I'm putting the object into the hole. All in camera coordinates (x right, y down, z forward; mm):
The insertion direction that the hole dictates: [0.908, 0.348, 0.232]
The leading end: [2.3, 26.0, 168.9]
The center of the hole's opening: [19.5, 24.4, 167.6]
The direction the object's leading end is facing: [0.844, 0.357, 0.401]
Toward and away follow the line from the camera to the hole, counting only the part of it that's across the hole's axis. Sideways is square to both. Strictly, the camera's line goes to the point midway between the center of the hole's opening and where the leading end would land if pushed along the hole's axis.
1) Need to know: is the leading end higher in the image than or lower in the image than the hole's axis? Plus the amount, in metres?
0.007 m lower

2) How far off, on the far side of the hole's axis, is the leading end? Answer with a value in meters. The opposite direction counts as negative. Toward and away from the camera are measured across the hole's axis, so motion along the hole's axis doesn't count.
+0.006

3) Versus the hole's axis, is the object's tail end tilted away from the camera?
No
